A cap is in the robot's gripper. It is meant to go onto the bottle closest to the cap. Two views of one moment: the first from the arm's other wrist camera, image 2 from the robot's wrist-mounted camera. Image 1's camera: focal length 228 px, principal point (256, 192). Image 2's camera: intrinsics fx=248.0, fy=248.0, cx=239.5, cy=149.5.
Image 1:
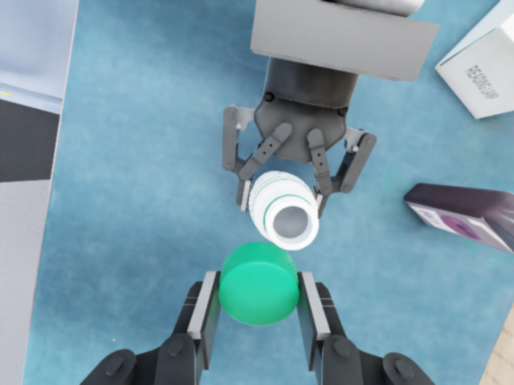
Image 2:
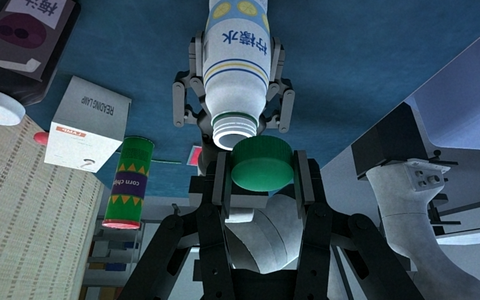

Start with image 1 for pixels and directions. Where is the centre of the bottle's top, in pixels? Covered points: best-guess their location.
(292, 225)
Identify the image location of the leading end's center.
(258, 273)
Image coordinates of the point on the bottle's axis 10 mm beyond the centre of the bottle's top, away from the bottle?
(294, 229)
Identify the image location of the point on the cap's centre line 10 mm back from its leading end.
(258, 286)
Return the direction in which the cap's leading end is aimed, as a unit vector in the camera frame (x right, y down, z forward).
[0.02, -0.33, 0.94]
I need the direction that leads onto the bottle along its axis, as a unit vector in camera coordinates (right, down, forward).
[0.01, -0.11, 0.99]
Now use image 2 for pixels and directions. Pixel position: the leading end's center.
(261, 155)
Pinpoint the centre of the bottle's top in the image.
(234, 141)
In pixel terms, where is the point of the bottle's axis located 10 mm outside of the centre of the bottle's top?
(234, 152)
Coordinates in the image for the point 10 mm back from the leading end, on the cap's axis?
(261, 167)
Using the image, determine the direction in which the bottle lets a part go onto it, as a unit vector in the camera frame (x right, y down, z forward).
[0.02, -0.90, 0.44]
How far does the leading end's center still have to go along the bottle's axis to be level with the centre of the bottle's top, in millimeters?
23 mm
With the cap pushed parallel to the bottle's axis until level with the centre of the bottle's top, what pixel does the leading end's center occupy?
(260, 126)
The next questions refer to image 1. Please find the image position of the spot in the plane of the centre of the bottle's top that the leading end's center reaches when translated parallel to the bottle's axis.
(259, 257)
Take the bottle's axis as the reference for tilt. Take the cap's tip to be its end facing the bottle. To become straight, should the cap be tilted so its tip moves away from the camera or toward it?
It should be tilted so its tip moves away from the camera.
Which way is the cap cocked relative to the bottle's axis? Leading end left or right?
right
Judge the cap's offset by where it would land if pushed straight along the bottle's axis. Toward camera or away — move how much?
17 mm toward the camera.
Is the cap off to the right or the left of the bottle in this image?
The left
